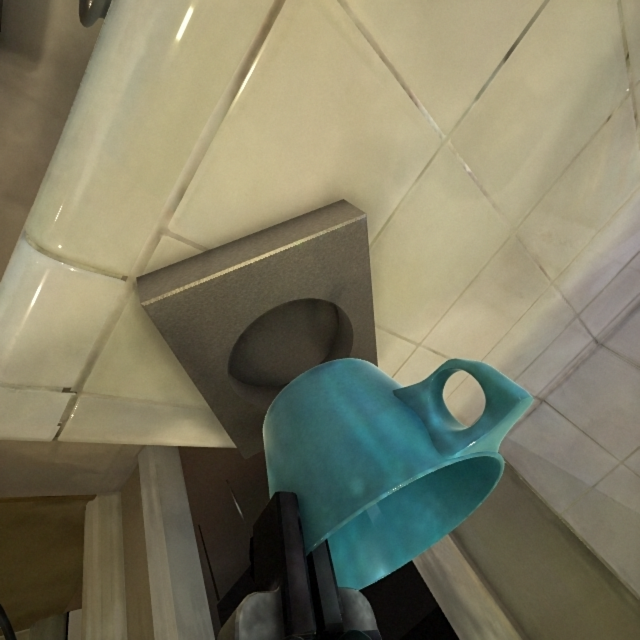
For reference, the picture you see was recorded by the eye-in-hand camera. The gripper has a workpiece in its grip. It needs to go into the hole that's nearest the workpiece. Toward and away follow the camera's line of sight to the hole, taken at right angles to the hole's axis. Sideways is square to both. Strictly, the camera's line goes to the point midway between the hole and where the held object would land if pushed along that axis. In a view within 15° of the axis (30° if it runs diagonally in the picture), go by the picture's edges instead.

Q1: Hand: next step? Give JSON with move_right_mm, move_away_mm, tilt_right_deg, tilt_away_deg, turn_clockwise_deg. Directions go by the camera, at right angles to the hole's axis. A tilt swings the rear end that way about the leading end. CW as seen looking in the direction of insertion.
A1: {"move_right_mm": 0.3, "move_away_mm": -4.8, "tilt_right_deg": 1, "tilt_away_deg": 1, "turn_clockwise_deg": 0}
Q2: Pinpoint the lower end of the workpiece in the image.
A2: (326, 407)
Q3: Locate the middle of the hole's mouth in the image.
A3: (296, 357)
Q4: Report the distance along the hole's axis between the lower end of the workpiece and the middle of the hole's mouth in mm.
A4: 35.3 mm
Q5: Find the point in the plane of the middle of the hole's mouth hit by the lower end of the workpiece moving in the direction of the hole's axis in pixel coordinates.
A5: (298, 362)
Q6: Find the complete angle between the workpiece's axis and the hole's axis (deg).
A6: 2°
